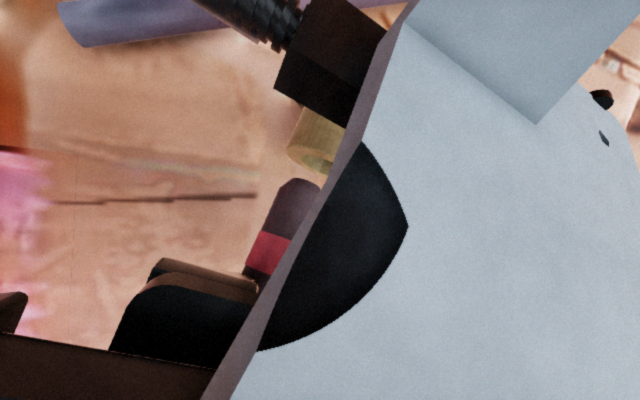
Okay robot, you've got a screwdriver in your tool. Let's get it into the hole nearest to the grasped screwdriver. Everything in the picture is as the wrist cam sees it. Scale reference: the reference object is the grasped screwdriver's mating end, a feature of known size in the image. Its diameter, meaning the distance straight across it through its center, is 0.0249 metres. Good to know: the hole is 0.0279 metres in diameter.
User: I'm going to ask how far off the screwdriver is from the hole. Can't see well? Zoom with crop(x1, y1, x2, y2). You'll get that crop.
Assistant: crop(180, 120, 410, 350)
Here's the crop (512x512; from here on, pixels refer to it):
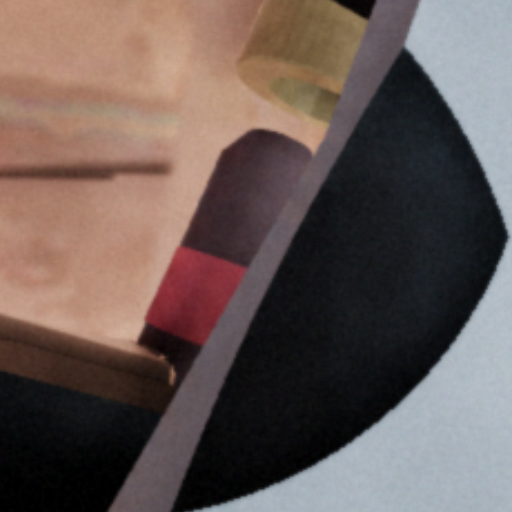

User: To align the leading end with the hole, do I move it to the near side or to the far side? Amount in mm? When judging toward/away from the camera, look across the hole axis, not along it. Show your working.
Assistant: Leading end at (280, 143), hole at (321, 105)
Gap along the axis ≈ 12.7 mm
Pushed straight in, it lands at (300, 94)
Its miss has a component of 2.1 px to the near side
Scale that way ≈ 1.13 px/mm
Offset = 2.1 / 1.13 = 1.9 mm
Answer: far side, 1.9 mm

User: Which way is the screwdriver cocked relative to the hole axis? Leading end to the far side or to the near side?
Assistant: far side

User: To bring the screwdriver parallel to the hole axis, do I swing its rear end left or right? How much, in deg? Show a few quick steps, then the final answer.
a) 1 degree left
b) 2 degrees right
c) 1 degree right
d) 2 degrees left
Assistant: Leading end at (280, 143)
30 mm back along its center line: (234, 265)
If it were straight, that would be at (230, 263)
The difference has a component of 5.1 px right
At about 4.47 px/mm, that's 5.1 / 4.47 = 1.1 mm
Its rear end leans asin(1.1 / 30) = 2° that way, so its leading end points left
Answer: d

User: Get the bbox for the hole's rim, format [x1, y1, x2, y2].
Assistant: [267, 77, 375, 130]

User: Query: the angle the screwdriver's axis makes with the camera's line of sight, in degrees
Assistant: 75 degrees
